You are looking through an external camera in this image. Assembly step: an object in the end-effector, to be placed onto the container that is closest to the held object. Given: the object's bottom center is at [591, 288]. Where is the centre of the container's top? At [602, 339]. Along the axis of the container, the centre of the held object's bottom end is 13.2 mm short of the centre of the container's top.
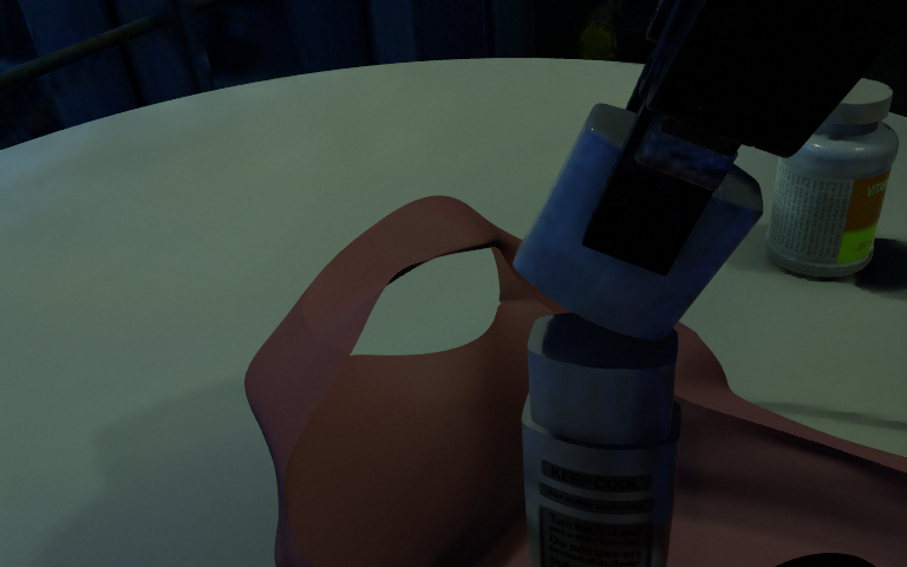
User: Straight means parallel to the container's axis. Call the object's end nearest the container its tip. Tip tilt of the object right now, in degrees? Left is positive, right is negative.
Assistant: +27°

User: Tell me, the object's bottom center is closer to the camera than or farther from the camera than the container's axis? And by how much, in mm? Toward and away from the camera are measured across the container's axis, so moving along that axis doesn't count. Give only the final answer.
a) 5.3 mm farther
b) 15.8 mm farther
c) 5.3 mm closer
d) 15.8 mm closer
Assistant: a

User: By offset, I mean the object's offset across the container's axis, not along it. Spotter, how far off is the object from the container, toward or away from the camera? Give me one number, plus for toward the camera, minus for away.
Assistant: -5.3 mm

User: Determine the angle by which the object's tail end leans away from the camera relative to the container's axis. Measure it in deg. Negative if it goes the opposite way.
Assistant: -2

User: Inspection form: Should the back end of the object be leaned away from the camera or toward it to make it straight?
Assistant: The back end should be leaned 2° away from the camera.

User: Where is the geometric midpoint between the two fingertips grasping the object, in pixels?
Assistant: [627, 222]

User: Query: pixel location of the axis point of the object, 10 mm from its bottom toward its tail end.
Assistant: [608, 261]

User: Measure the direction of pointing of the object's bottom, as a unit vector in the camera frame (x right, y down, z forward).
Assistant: [-0.36, 0.72, 0.59]

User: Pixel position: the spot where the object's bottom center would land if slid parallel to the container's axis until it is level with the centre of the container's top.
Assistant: [591, 327]

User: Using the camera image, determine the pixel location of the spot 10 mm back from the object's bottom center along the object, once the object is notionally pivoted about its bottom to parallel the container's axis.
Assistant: [591, 256]

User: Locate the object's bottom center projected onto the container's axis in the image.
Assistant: [603, 299]
